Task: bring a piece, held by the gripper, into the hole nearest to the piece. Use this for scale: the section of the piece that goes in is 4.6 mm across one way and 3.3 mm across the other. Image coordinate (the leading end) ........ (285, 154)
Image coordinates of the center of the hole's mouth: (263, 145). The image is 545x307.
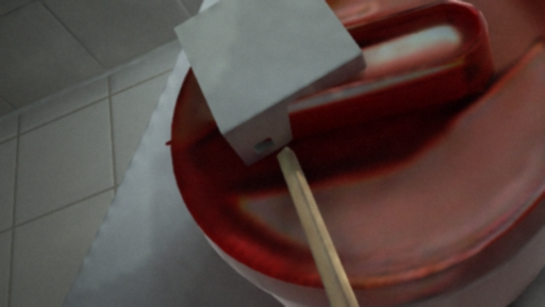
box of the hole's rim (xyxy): [253, 137, 275, 154]
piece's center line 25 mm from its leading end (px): (304, 203)
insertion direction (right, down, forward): [-0.37, -0.72, 0.59]
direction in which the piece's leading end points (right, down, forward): [-0.18, -0.49, 0.85]
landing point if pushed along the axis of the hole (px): (281, 146)
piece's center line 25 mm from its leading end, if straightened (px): (321, 222)
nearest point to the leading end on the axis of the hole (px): (267, 153)
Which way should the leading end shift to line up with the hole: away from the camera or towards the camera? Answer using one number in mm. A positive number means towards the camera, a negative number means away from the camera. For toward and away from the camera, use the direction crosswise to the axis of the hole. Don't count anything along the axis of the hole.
4.0
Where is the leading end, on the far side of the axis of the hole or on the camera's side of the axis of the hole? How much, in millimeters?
4.0 mm to the far side
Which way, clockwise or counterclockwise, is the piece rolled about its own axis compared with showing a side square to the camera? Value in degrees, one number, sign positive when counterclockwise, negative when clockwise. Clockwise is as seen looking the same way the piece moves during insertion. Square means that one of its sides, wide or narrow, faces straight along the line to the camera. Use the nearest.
26
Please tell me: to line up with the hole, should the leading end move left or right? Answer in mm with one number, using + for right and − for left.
-4.3
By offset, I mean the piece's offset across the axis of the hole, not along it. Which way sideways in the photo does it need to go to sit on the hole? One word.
left
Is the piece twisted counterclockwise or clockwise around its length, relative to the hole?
counterclockwise
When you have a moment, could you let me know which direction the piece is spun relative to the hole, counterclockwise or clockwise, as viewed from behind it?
Counterclockwise
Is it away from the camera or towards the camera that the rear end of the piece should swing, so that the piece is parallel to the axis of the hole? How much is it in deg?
23° away
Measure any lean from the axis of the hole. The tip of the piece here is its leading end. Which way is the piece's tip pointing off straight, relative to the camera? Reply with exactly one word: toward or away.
away
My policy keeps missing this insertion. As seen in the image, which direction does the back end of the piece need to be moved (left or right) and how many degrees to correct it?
Right, 4 degrees
